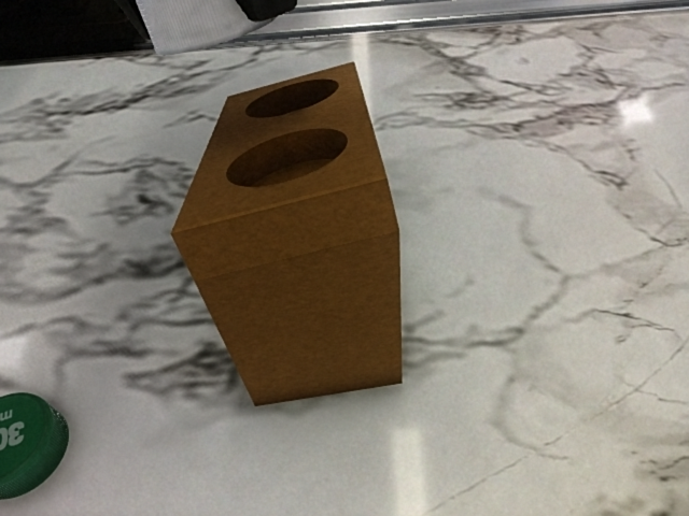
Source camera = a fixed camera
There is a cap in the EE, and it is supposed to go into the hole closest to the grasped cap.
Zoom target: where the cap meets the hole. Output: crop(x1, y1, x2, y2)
crop(130, 0, 400, 270)
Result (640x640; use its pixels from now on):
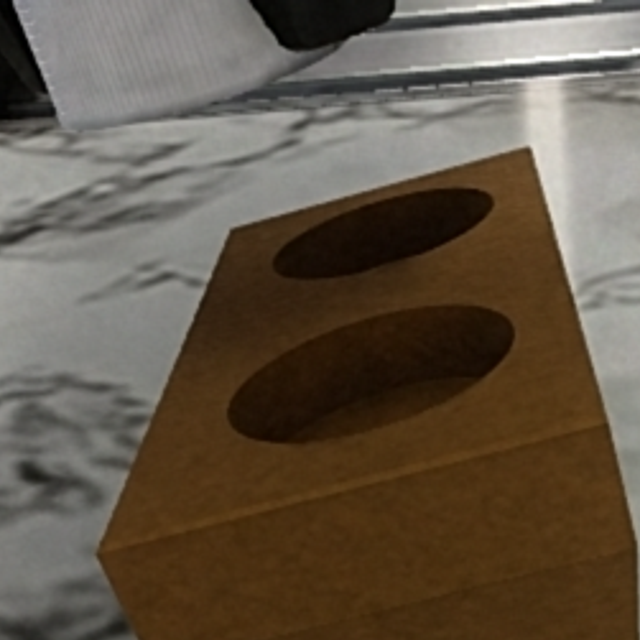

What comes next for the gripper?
Move the cap 6 mm to the right and 12 mm toward the viewer. Then push it straight in.
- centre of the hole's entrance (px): [370, 368]
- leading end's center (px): [206, 80]
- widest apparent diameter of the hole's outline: 300 px
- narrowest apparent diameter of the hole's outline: 108 px
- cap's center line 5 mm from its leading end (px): [188, 29]
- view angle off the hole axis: 69°
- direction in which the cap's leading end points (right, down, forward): [0.24, 0.81, 0.53]
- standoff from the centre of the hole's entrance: 30 mm
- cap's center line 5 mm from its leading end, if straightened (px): [187, 29]
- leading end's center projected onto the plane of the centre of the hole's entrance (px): [304, 350]
